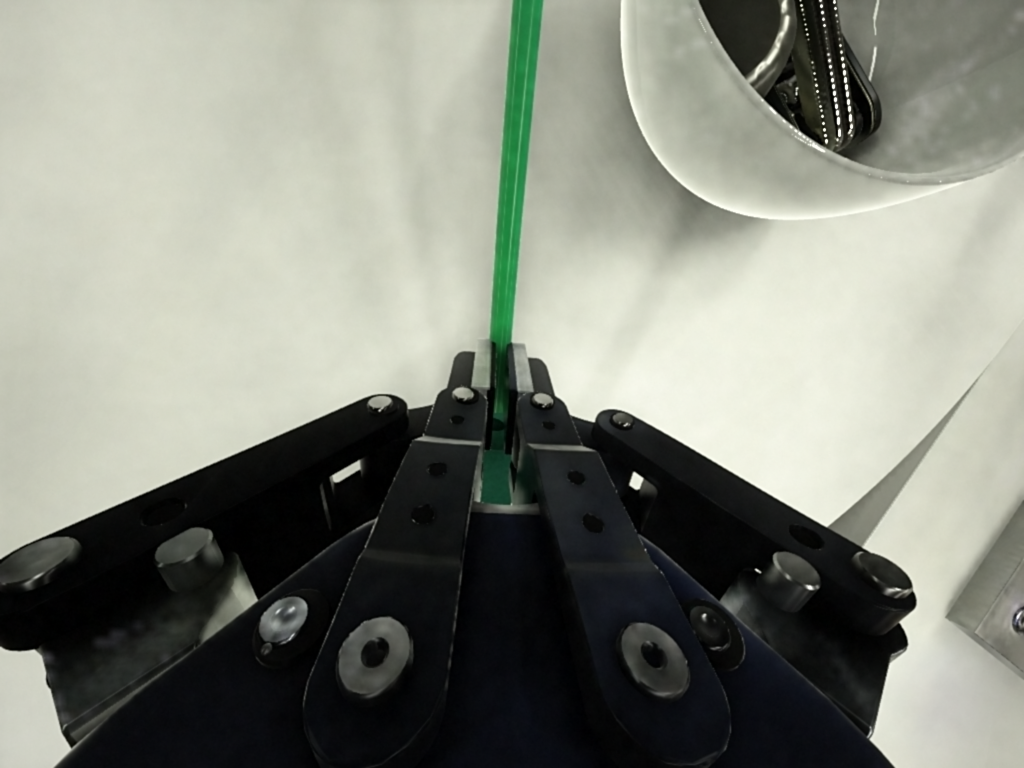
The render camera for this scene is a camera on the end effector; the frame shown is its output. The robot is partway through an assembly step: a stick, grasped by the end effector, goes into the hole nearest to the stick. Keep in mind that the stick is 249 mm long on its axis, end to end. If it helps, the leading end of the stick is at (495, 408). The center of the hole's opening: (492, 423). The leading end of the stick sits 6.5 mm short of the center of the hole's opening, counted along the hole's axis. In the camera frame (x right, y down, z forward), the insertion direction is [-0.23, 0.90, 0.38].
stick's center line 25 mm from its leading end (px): (501, 344)
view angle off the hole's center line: 60°
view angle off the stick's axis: 65°
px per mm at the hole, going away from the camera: 1.3
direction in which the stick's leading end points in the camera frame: [-0.10, 0.93, 0.35]
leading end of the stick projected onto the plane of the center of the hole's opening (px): (491, 423)
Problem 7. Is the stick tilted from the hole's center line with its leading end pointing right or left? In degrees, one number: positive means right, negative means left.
8
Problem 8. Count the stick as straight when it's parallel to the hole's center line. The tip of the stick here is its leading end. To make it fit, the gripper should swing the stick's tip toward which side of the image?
Left
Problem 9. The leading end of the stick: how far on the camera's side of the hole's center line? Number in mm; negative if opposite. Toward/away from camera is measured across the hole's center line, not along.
-1
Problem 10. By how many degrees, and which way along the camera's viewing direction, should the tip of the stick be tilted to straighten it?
2° away from the camera
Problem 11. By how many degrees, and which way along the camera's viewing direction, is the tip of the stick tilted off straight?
2° toward the camera
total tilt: 8°
